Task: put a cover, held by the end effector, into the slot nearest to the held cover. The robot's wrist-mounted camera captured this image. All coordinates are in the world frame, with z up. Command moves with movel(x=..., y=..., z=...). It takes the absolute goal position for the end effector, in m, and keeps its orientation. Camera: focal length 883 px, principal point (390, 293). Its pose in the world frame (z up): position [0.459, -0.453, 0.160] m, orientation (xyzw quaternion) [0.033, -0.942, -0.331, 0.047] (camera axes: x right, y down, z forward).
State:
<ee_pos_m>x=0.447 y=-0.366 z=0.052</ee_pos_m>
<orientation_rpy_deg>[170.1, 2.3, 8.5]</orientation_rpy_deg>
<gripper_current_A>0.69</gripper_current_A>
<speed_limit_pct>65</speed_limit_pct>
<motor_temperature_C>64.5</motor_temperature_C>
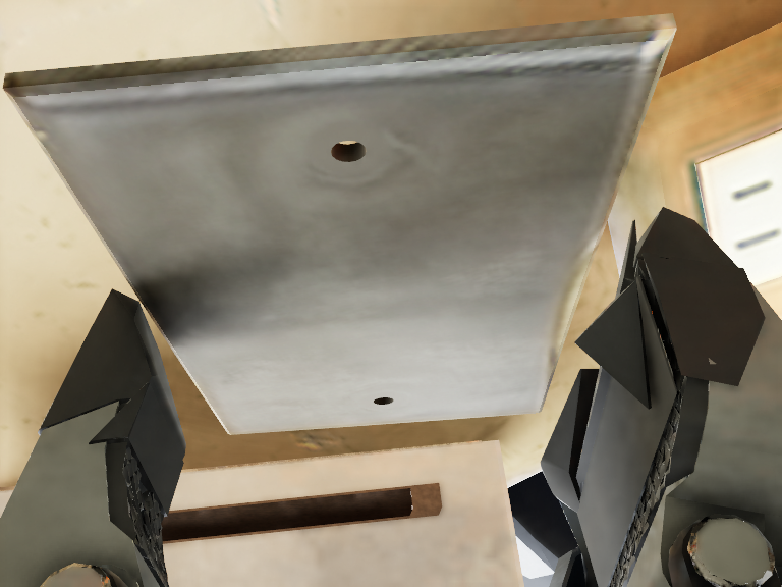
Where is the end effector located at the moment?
x=0.447 y=-0.366 z=0.052

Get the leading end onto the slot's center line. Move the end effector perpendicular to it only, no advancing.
movel(x=0.477, y=-0.357, z=0.064)

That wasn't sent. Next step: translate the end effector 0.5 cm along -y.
movel(x=0.447, y=-0.371, z=0.052)
